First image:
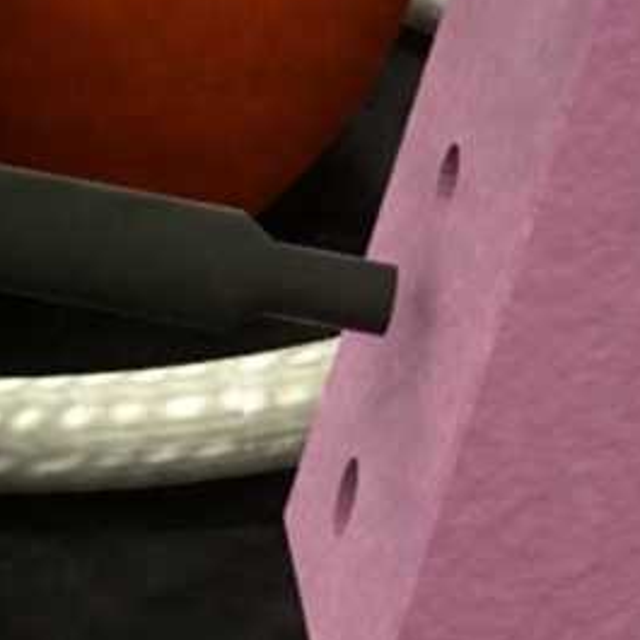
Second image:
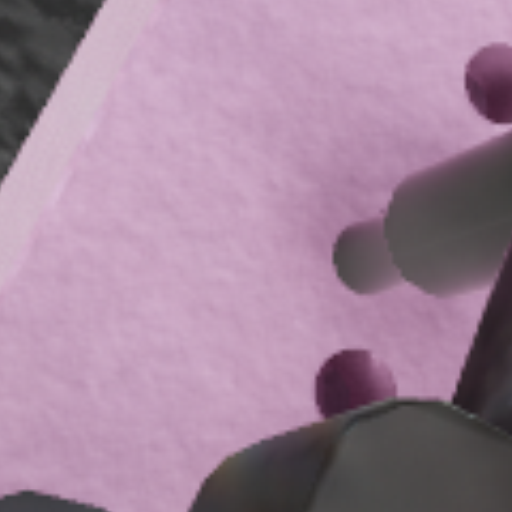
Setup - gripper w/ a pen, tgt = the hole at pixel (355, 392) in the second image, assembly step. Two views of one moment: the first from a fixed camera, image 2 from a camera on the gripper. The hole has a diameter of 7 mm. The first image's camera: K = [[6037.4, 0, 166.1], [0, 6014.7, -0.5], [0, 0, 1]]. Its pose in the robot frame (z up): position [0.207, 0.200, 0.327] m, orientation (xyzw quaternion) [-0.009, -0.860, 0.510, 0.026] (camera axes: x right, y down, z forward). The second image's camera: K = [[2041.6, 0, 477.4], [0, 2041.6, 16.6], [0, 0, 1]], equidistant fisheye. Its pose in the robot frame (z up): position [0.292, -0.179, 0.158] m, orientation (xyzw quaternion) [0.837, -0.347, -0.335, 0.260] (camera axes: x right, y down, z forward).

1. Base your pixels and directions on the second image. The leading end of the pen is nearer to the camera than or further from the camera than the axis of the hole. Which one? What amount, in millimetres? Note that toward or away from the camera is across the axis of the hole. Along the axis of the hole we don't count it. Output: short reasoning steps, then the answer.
The second image: leading end at x=367, y=258, hole at x=355, y=392
The first image: leading end at x=389, y=300, hole at x=446, y=184
Let g be the gap along the axis, d the offset away from the second image's camera, and s the offset downward in the second image
s ≈ -10.0 mm
In the second image it looks 2.7 mm out along the axis: 0.38 g + 0.92 d + 0.08 s = 2.7
In the first image it looks 2.4 mm out along the axis: 0.98 g + 0.2 d + 0.08 s = 2.4
Solving: g = 2.7 mm, d = 2.7 mm
Final answer: further, 2.7 mm
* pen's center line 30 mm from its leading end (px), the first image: x=27, y=233
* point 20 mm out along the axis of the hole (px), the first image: x=210, y=131
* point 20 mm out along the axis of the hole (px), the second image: x=462, y=373
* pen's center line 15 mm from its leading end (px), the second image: x=458, y=226
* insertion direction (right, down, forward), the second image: [-0.43, 0.23, 0.87]
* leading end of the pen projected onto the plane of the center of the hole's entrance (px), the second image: x=354, y=263
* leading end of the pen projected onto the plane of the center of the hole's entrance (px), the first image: x=421, y=308
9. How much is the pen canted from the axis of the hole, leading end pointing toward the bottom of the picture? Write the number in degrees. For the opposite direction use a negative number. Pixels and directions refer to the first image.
-2
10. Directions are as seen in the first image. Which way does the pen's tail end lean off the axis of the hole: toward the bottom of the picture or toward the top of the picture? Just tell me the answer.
down
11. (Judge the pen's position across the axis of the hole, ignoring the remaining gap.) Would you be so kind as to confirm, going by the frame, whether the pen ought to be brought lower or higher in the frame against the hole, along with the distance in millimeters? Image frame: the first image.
Higher, 10.3 mm
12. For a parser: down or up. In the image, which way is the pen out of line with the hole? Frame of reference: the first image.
down
